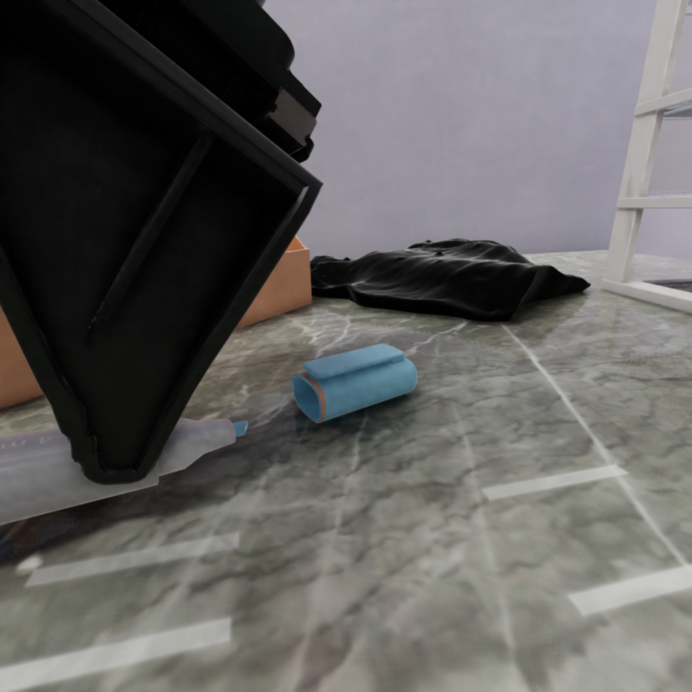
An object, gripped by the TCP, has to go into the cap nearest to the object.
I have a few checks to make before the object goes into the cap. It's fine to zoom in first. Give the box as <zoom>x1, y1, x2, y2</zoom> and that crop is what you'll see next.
<zoom>170, 320, 440, 590</zoom>
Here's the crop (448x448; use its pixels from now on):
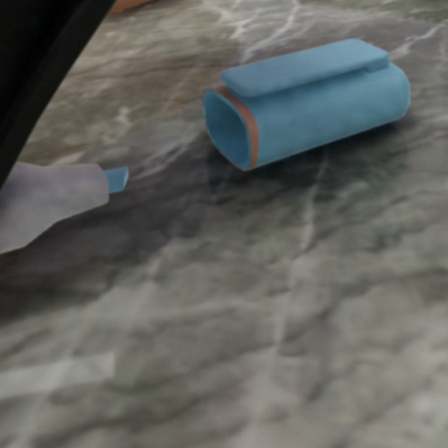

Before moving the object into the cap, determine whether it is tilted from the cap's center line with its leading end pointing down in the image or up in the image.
Down

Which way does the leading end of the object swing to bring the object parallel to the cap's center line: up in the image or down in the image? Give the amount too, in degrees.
5° up

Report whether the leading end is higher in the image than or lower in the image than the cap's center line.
Lower

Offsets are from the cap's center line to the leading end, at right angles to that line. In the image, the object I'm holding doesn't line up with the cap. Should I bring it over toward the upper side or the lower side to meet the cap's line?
upper

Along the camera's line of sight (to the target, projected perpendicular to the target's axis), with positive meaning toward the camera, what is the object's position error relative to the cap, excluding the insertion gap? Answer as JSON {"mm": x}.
{"mm": 8.4}

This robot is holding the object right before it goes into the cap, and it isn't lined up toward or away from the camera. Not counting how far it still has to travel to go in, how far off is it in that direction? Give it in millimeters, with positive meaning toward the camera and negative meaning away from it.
+8.4 mm

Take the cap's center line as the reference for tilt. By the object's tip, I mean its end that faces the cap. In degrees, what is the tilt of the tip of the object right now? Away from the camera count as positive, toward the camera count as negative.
+6°

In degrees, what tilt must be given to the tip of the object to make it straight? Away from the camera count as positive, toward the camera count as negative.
-6°
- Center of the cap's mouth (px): (225, 128)
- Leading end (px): (130, 174)
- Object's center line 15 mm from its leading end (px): (48, 191)
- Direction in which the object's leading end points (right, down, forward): [0.82, -0.08, 0.57]
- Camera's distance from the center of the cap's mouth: 14.4 cm
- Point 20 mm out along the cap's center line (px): (136, 154)
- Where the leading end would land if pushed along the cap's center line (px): (244, 139)
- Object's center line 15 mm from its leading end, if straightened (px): (48, 199)
